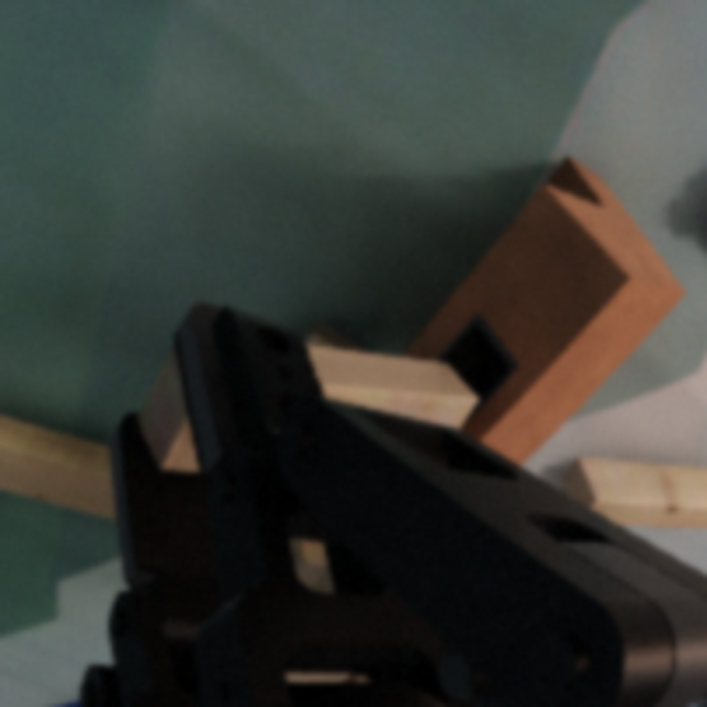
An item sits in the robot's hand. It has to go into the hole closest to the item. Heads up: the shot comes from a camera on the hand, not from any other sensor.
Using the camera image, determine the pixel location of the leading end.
(437, 418)

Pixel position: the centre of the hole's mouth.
(460, 380)

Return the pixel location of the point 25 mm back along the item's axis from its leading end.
(364, 414)

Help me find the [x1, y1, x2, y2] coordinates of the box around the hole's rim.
[414, 321, 510, 438]

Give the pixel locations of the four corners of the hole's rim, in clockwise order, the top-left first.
(475, 321), (510, 368), (445, 438), (414, 391)

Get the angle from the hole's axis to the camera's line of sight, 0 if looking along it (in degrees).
37

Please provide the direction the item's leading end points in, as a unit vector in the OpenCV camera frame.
[0.71, 0.23, 0.66]

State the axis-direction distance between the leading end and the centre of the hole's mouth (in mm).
4

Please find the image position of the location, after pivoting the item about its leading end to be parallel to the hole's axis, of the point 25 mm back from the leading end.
(367, 419)

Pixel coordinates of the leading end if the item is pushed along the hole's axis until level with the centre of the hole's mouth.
(448, 418)

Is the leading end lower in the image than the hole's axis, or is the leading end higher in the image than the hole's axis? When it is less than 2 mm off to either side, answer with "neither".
Lower

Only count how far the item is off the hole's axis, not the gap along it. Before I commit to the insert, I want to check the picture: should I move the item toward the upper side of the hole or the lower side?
Move it toward the upper side in the picture.

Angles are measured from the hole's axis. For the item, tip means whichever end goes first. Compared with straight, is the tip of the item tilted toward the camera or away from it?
The tip is tilted 3° toward the camera.

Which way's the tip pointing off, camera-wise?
Toward the camera.

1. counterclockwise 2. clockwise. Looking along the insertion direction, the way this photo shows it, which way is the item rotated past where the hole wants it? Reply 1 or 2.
1

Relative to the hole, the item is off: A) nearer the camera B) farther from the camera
B

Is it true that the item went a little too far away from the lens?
Yes
